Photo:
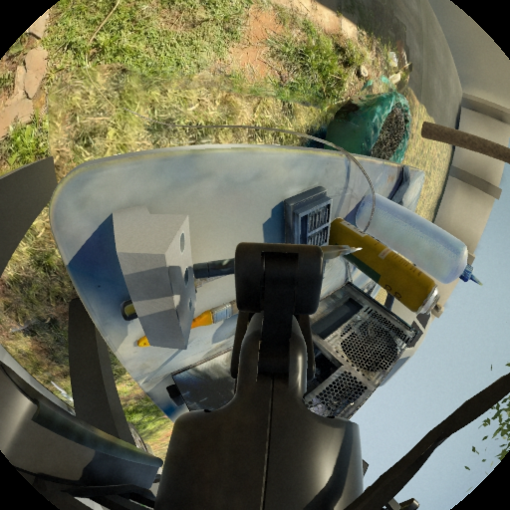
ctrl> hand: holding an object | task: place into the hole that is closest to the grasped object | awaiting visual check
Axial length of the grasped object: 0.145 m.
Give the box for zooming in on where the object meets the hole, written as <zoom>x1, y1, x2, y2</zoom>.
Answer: <zoom>170, 230, 270, 330</zoom>
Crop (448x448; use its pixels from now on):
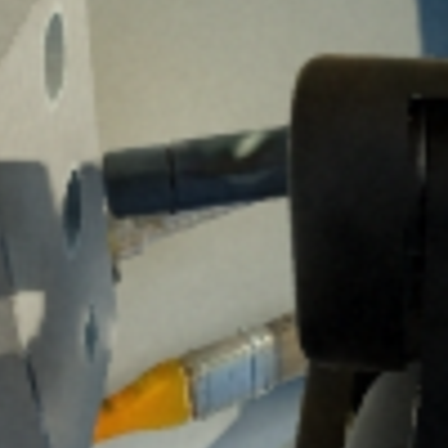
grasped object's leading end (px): (105, 186)
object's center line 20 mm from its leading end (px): (223, 170)
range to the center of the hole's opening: 16.7 cm
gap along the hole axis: 5 mm
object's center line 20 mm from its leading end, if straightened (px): (223, 191)
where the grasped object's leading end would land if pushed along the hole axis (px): (76, 185)
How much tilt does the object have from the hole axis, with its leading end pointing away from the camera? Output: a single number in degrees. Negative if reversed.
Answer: -4.6
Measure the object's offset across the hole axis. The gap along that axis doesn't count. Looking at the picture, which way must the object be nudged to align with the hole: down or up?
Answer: Down
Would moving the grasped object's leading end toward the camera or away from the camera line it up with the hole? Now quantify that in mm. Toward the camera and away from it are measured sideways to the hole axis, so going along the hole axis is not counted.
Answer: Hard to tell from this view: somewhere between 10 mm toward and 4 mm away. A closer look or another angle would help.
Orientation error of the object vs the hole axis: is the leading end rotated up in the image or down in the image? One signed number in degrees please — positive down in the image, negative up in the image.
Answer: 10.3
